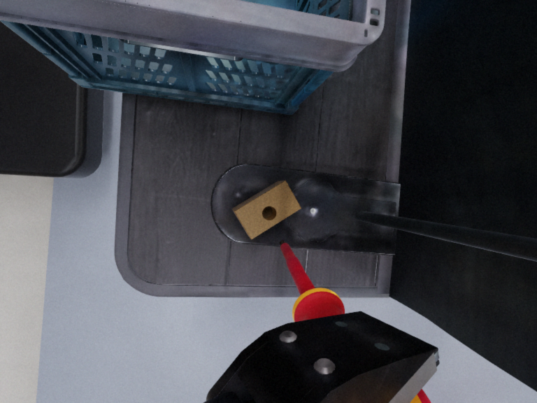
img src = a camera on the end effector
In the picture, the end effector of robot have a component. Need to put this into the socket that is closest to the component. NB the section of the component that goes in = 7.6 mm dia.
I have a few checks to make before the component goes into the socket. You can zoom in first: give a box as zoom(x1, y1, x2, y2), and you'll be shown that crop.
zoom(220, 170, 340, 290)
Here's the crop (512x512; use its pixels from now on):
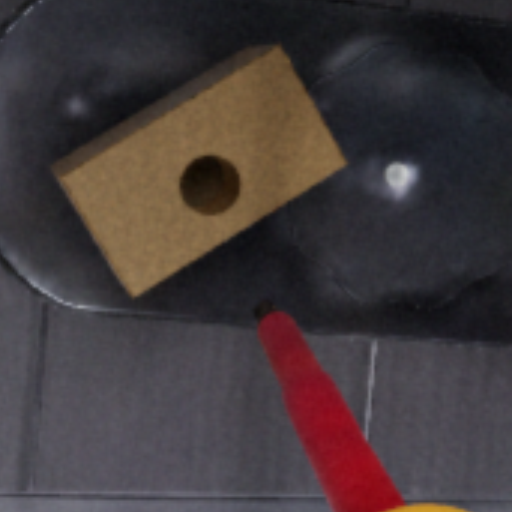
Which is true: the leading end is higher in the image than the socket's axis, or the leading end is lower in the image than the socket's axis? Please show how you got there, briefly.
Leading end at (262, 303), socket at (210, 185)
Gap along the axis ≈ 6.3 mm
Pushed straight in, it lands at (255, 298)
Its miss has a component of 114.2 px toward the bottom of the picture
Scale that way ≈ 4.82 px/mm
Offset = 114.2 / 4.82 = 23.7 mm
=> Lower
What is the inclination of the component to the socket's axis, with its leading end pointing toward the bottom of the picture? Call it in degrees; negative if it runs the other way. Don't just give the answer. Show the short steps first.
Leading end at (262, 303)
50 mm back along its center line: (311, 403)
If it were straight, that would be at (334, 359)
The difference has a component of 43.8 px toward the bottom of the picture
At about 6.08 px/mm, that's 43.8 / 6.08 = 7.2 mm
Its back end leans asin(7.2 / 50) = 8° that way, so its leading end points toward the top of the picture
=> -8
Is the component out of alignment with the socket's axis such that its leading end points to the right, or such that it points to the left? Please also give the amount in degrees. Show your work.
Leading end at (262, 303)
50 mm back along its center line: (311, 403)
If it were straight, that would be at (334, 359)
The difference has a component of 21.2 px to the left
At about 5.93 px/mm, that's 21.2 / 5.93 = 3.6 mm
Its back end leans asin(3.6 / 50) = 4° that way, so its leading end points to the right
=> Right, 4°
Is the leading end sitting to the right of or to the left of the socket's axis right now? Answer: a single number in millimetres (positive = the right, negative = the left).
9.6
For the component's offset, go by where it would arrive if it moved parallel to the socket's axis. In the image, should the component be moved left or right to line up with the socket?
Left
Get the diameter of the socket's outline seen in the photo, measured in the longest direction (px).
61 px
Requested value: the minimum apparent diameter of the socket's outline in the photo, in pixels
60 px
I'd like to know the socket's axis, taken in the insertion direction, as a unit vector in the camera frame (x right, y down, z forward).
[-0.19, -0.05, 0.98]
